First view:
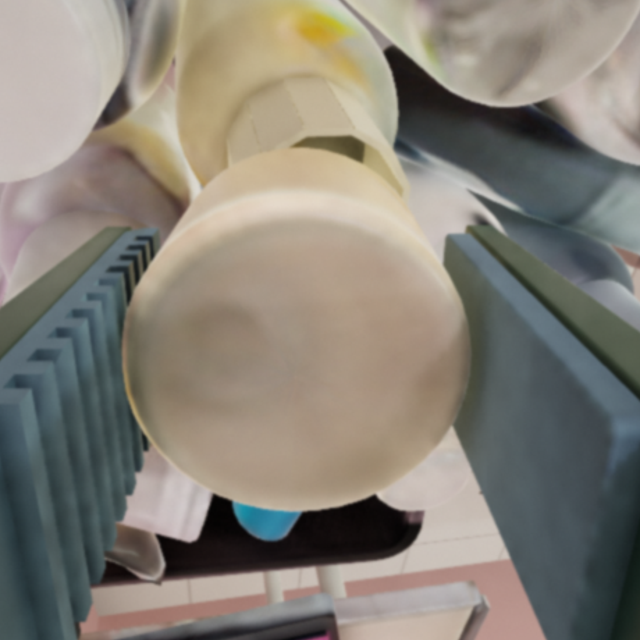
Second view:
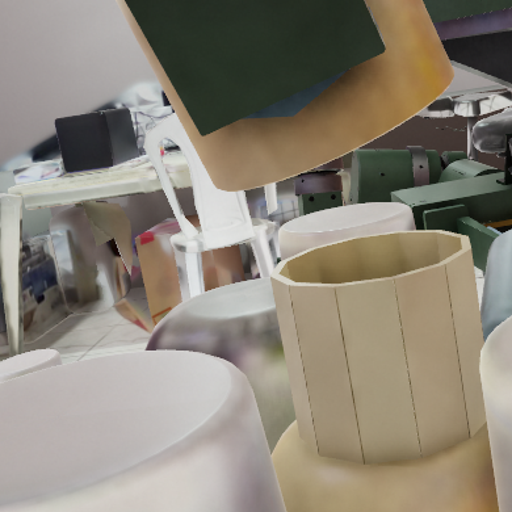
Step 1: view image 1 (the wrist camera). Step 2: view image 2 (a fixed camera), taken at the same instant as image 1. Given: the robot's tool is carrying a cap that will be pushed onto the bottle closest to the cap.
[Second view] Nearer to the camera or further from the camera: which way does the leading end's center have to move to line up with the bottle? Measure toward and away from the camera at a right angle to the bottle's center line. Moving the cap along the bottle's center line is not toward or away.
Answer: Further
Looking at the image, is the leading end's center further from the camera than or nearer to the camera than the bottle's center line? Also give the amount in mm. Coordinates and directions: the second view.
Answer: Nearer, 8 mm
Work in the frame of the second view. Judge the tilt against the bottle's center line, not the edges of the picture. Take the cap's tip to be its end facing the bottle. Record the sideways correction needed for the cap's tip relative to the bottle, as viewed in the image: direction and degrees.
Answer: Left, 16°
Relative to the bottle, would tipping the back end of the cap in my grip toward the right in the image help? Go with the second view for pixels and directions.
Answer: Yes
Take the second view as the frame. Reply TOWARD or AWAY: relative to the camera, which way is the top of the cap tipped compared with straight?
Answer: TOWARD
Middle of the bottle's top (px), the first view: (324, 211)
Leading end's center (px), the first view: (298, 274)
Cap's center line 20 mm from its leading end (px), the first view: (299, 328)
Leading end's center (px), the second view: (334, 128)
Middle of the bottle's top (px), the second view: (371, 255)
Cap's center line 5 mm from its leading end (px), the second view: (319, 98)
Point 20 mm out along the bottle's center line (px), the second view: (352, 136)
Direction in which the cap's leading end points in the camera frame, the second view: [0.41, 0.86, 0.30]
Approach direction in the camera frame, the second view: [0.15, 0.97, 0.17]
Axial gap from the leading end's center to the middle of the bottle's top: 22 mm
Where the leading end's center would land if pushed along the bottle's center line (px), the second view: (357, 270)
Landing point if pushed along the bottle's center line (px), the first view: (279, 206)
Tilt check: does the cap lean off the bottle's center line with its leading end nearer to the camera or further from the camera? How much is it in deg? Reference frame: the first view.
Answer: Further, 17°
